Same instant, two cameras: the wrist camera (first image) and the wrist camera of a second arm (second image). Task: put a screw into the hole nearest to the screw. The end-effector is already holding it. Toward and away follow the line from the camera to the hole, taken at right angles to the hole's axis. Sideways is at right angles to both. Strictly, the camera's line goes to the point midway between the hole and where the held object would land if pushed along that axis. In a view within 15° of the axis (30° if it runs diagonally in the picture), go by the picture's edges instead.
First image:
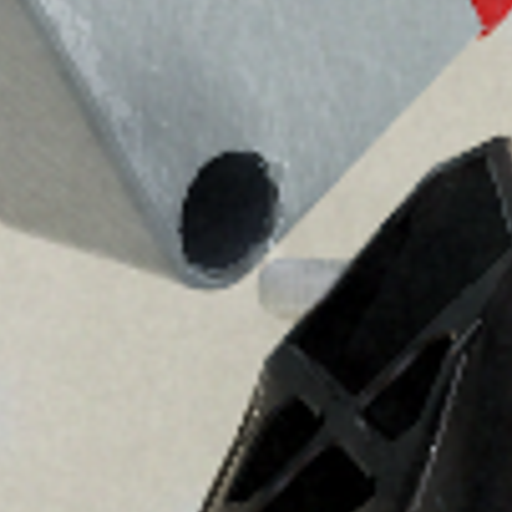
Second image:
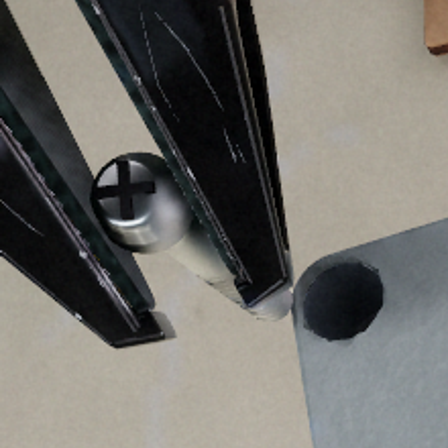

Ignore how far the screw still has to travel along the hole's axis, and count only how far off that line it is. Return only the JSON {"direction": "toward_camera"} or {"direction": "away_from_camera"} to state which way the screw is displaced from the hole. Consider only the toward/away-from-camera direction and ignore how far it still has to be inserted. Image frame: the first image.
{"direction": "away_from_camera"}

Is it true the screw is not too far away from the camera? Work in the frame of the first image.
No

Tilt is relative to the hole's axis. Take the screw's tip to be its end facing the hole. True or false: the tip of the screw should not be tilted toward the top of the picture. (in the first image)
False

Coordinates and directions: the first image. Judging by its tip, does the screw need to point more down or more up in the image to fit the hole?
up
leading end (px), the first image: (272, 287)
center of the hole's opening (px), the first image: (228, 213)
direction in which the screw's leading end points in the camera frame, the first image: [-0.79, -0.05, 0.62]
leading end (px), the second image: (274, 302)
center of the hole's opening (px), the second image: (341, 298)
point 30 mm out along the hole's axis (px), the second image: (114, 83)
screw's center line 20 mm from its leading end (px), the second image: (155, 212)
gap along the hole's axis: 1.6 mm
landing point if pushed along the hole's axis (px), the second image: (283, 311)
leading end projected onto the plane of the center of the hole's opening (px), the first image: (254, 280)
